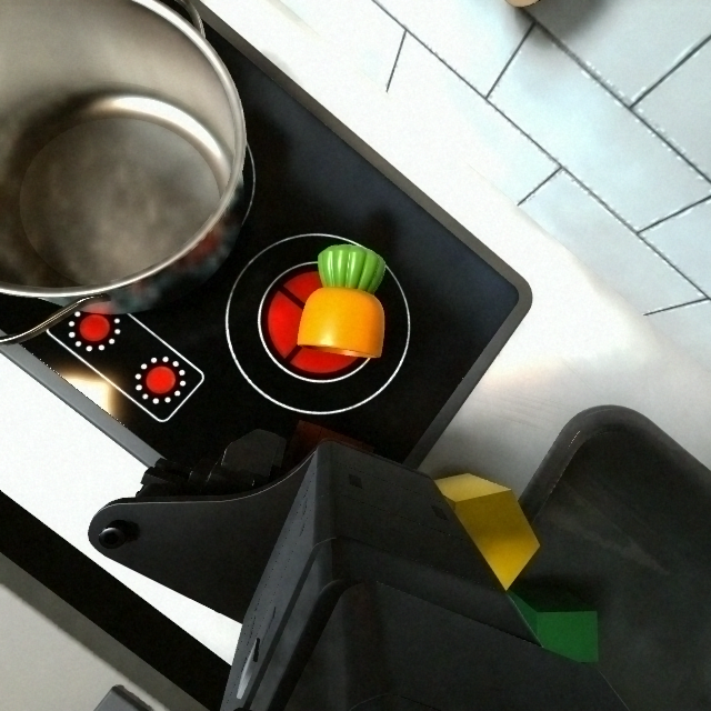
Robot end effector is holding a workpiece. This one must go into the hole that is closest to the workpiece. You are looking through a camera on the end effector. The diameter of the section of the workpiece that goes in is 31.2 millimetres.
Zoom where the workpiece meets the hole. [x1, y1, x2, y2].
[270, 300, 440, 470]
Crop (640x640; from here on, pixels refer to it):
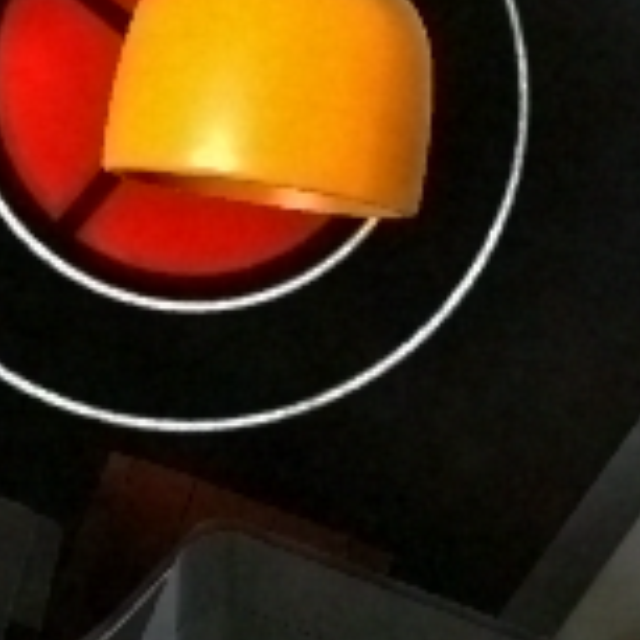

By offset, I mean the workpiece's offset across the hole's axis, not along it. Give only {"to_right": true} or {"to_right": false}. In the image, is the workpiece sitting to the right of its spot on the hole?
{"to_right": true}

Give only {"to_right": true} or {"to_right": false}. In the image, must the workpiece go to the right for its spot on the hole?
{"to_right": false}

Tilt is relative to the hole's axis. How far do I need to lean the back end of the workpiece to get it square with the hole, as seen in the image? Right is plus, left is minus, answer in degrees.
13°

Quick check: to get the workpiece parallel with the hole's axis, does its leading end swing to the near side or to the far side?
near side

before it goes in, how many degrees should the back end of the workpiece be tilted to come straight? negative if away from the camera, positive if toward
-10°
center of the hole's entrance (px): (260, 194)
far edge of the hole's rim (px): (260, 202)
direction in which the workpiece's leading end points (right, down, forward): [0.35, -0.91, 0.24]

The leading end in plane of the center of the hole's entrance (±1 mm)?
no
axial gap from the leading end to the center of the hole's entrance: 33.4 mm
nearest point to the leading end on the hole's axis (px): (218, 477)
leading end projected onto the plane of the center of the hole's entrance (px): (300, 191)
